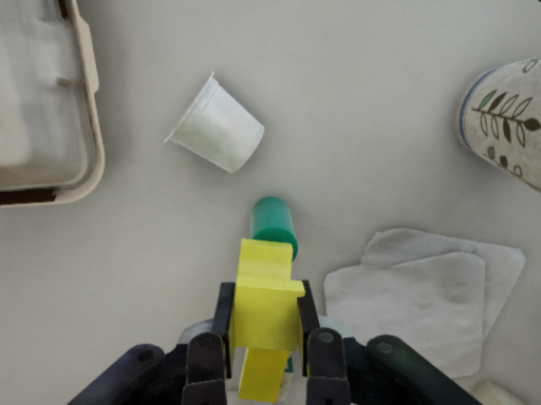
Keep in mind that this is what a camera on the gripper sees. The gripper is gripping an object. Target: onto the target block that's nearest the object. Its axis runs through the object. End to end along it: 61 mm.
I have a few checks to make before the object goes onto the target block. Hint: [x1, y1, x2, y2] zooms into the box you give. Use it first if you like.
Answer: [180, 200, 340, 360]
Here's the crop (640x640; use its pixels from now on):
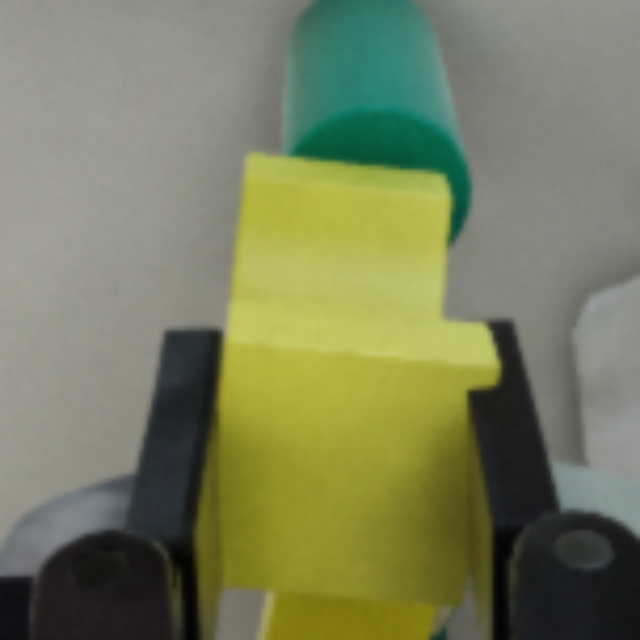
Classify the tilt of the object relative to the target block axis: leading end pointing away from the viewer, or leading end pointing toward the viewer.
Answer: away
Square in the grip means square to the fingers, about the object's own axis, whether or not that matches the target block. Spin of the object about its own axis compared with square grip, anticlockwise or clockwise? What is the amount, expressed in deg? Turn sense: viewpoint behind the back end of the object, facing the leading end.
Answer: clockwise, 8 deg
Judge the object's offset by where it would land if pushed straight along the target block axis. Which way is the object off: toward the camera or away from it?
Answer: Away from the camera, 8.2 mm.
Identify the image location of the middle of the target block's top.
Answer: (375, 197)
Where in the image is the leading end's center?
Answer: (334, 256)
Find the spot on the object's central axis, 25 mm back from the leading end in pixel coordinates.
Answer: (339, 331)
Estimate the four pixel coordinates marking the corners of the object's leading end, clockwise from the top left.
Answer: (246, 151), (446, 172), (420, 357), (225, 339)
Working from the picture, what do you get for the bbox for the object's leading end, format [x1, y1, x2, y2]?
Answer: [225, 151, 446, 357]
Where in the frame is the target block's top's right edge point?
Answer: (472, 192)
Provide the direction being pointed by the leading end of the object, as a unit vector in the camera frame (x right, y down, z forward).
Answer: [-0.04, -0.22, 0.97]
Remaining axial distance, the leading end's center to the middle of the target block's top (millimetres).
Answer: 2.0 mm
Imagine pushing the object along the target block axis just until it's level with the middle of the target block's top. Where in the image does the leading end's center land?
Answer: (334, 250)
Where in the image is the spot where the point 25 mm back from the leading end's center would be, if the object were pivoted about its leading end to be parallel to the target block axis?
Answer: (336, 347)
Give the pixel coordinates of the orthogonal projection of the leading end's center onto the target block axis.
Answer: (376, 203)
